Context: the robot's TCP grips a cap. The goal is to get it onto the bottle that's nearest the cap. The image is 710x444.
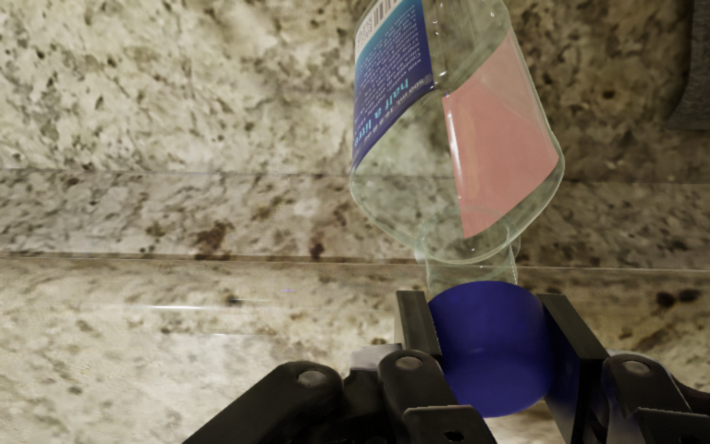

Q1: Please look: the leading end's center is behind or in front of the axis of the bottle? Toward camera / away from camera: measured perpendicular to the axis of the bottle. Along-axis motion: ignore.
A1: in front
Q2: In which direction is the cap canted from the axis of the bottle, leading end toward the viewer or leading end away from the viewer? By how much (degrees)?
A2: toward, 1.1°
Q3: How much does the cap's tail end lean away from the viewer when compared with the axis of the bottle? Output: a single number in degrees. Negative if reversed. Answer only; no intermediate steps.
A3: 1.1
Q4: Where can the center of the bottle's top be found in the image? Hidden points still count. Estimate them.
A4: (472, 281)
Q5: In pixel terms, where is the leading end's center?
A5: (480, 321)
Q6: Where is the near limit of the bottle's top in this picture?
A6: (467, 249)
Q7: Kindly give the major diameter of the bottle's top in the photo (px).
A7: 91 px
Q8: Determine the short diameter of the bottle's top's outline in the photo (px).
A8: 61 px
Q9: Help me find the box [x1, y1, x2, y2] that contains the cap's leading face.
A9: [418, 279, 543, 357]
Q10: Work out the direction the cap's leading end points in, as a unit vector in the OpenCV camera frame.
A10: [0.01, -0.68, 0.73]
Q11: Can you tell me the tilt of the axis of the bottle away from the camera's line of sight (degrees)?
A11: 47.5°
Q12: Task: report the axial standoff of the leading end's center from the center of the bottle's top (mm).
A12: 21.1 mm
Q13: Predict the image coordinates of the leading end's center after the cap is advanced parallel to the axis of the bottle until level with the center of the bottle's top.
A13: (470, 261)
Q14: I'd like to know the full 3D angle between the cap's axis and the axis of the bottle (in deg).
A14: 1.1°
